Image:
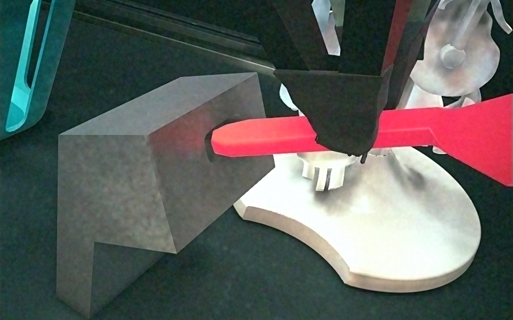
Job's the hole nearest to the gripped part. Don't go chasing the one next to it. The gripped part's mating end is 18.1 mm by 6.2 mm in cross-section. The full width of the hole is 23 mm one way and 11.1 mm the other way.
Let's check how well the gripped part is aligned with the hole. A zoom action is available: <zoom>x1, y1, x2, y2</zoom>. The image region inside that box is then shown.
<zoom>130, 30, 360, 260</zoom>
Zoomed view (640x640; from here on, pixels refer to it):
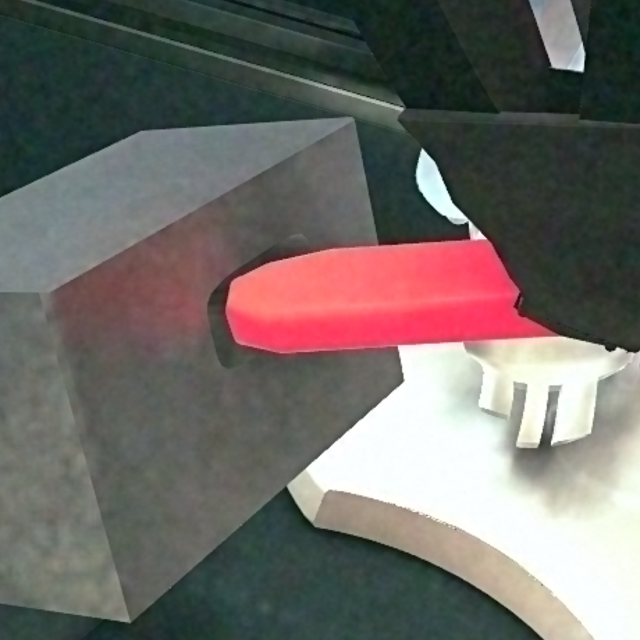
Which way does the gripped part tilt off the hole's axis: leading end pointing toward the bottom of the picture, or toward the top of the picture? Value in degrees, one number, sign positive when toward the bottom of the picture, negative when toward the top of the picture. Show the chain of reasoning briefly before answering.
Leading end at [243, 300]
30 mm back along its center line: [474, 295]
If it were straight, that would be at [475, 302]
The difference has a component of 7.4 px toward the top of the picture
At about 9.51 px/mm, that's 7.4 / 9.51 = 0.8 mm
Its rear end leans asin(0.8 / 30) = 2° that way, so its leading end points toward the bottom of the picture
So: 2
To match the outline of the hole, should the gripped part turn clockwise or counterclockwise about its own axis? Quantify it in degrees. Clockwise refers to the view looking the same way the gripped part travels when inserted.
Clockwise, 5°
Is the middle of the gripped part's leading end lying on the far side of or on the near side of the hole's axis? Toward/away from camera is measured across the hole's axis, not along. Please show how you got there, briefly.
Leading end at [243, 300], hole at [265, 300]
Gap along the axis ≈ 2.2 mm
Pushed straight in, it lands at [228, 300]
Its miss has a component of 37.6 px to the near side
Scale that way ≈ 4.91 px/mm
Offset = 37.6 / 4.91 = 7.7 mm
So: Near side
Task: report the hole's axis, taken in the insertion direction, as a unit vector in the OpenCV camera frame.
[-0.85, -0.03, 0.52]
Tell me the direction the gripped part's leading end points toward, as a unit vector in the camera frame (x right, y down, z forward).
[-0.85, 0.00, 0.53]
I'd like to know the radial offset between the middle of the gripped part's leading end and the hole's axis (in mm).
7.7 mm
